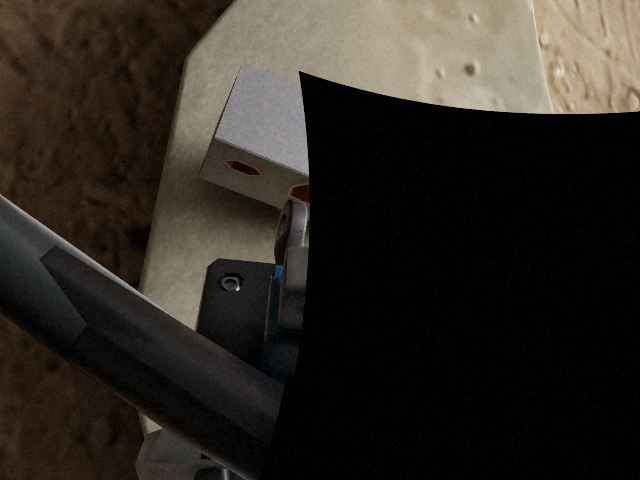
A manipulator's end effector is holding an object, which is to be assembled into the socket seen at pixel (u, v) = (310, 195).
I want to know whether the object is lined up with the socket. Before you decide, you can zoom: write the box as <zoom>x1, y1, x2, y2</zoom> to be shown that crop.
<zoom>220, 140, 350, 270</zoom>
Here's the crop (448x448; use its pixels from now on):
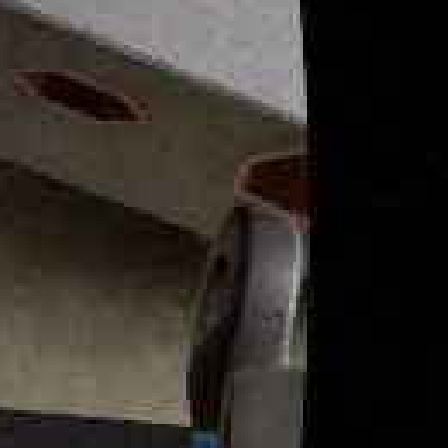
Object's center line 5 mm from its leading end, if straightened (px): (239, 260)

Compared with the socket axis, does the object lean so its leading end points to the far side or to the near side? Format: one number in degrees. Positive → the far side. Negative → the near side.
+7

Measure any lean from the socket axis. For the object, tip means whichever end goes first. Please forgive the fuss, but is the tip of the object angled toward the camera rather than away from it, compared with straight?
No
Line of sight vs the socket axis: 76°
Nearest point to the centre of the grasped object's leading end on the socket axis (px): (291, 246)

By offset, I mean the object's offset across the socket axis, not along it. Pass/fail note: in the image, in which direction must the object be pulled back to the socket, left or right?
Right
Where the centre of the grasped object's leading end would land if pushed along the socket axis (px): (275, 152)
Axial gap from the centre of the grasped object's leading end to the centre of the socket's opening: 6.4 mm

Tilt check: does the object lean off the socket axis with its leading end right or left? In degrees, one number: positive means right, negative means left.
-12

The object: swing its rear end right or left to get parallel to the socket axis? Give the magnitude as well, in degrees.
Left, 12°
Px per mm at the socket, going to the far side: 2.4

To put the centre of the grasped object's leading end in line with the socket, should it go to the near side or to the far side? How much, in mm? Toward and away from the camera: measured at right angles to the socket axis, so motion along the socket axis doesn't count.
Far side, 9.5 mm

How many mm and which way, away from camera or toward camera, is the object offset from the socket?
9.5 mm toward the camera.
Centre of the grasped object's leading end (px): (255, 212)
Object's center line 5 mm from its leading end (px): (250, 261)
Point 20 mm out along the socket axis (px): (249, 371)
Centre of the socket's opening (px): (310, 189)
